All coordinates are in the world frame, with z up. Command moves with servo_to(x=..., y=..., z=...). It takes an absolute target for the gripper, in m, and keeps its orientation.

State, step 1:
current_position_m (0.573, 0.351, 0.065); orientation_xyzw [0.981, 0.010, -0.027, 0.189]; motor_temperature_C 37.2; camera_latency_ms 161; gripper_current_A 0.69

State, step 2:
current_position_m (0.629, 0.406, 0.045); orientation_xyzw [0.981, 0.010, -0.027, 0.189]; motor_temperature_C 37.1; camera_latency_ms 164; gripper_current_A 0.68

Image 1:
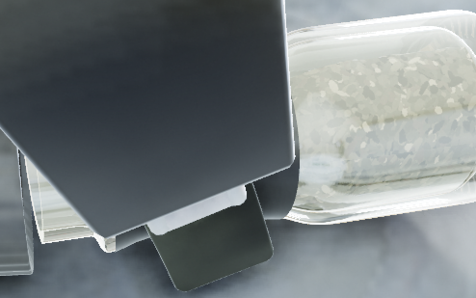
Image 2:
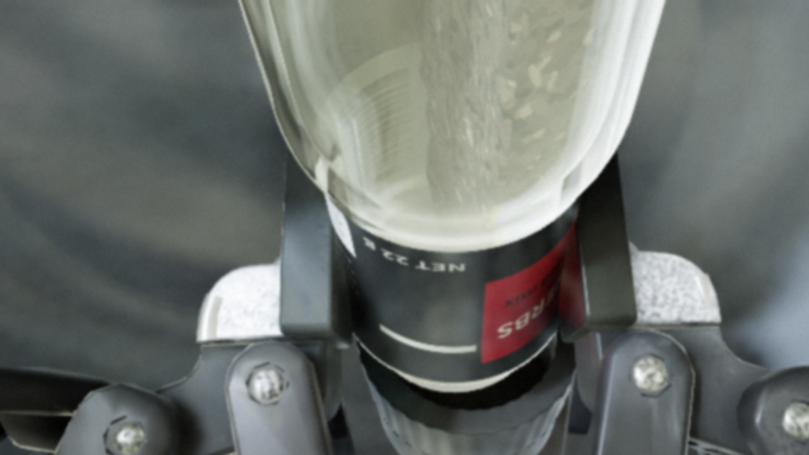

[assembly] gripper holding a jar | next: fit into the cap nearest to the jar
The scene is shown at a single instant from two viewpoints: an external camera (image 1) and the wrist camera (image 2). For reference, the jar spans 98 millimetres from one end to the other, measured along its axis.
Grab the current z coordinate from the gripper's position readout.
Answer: 0.045
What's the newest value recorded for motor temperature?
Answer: 37.1 C
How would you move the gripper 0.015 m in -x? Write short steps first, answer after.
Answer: Now at (0.629, 0.406, 0.045)
Move by (-0.015, 0.000, 0.000)
x: 0.629 - 0.015 = 0.614
y: 0.406 + 0.000 = 0.406
z: 0.045 + 0.000 = 0.045
Answer: servo_to(x=0.614, y=0.406, z=0.045)
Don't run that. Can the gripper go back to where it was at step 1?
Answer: servo_to(x=0.573, y=0.351, z=0.065)
